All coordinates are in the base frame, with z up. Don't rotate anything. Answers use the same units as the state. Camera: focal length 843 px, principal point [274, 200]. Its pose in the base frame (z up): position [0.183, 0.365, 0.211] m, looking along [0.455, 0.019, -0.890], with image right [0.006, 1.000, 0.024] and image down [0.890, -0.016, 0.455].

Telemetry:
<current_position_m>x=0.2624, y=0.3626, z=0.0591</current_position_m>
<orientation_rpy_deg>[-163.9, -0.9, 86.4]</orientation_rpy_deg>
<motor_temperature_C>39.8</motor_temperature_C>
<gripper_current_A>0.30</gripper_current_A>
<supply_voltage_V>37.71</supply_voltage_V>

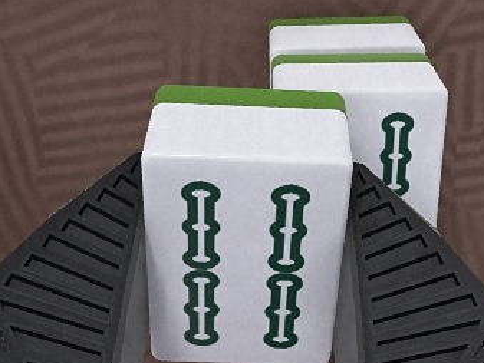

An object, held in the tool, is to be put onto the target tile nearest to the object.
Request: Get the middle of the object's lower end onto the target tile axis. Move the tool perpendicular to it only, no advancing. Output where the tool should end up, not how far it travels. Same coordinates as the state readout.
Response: x=0.2668, y=0.3862, z=0.0591
